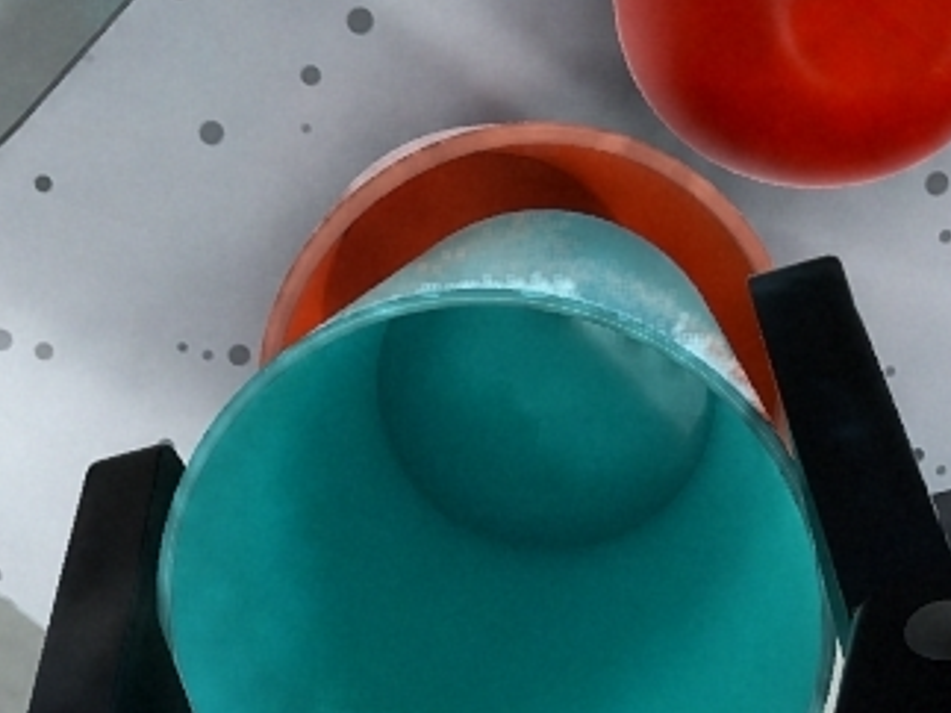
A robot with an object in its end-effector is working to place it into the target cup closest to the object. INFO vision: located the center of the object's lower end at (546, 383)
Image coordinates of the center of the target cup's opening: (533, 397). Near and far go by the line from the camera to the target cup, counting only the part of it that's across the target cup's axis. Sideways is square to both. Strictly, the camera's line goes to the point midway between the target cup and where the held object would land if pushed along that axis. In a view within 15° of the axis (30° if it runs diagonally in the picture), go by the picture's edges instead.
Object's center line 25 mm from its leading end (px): (531, 454)
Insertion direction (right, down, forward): [-0.14, -0.28, 0.95]
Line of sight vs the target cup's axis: 19.5°
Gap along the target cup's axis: 4.0 mm
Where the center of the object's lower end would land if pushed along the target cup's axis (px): (540, 373)
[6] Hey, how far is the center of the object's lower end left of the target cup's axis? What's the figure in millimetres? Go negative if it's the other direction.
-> -1.9
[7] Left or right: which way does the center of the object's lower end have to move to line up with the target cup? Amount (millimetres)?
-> Left, 1.9 mm
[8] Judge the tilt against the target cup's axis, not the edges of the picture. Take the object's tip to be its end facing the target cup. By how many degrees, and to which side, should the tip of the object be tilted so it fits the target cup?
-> 10.6° to the left
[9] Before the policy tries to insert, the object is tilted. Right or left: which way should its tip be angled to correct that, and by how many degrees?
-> Left, 10.6 degrees
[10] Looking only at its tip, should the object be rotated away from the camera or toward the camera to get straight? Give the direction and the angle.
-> Toward the camera, 8.0°
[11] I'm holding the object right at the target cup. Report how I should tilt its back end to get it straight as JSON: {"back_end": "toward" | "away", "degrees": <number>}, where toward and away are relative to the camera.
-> {"back_end": "away", "degrees": 8.0}
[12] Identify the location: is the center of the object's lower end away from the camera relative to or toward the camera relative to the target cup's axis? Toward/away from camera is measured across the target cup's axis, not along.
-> Toward
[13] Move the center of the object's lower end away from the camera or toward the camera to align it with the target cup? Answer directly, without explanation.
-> Away
